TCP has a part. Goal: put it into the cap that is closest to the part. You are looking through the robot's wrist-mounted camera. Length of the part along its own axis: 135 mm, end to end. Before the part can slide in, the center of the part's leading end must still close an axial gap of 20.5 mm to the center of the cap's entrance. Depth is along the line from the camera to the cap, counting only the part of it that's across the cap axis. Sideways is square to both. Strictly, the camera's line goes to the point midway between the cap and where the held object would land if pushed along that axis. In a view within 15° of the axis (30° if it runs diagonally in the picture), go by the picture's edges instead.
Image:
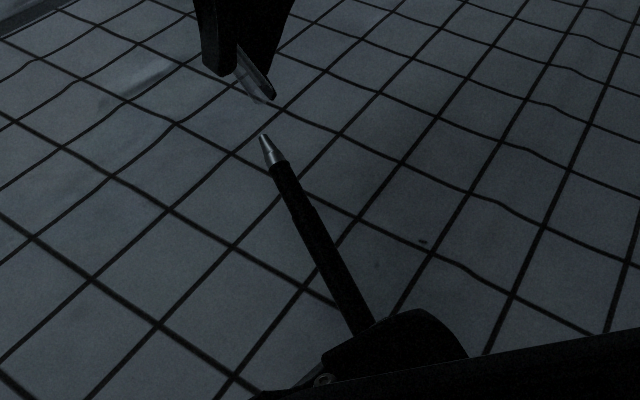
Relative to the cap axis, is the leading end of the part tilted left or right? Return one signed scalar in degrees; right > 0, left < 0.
6
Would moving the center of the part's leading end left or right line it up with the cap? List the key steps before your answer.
Leading end at (262, 136), cap at (262, 94)
Gap along the axis ≈ 20.5 mm
Pushed straight in, it lands at (241, 106)
Its miss has a component of 24.1 px left
Scale that way ≈ 2.44 px/mm
Offset = 24.1 / 2.44 = 9.9 mm
Answer: Right
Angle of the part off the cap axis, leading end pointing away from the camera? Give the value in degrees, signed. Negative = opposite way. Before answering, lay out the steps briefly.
If it were straight, the part would be seen about 45° from end-on
It's seen about 57° from end-on
Its rear end leans 57 - 45 = 12° away from the camera, so its leading end points toward the camera
Answer: -12
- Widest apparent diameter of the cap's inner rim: 22 px
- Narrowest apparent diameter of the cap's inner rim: 17 px
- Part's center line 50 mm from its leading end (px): (319, 244)
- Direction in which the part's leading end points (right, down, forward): [-0.44, -0.80, 0.40]
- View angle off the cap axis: 42 degrees
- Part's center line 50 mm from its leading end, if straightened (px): (324, 225)
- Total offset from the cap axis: 10.0 mm
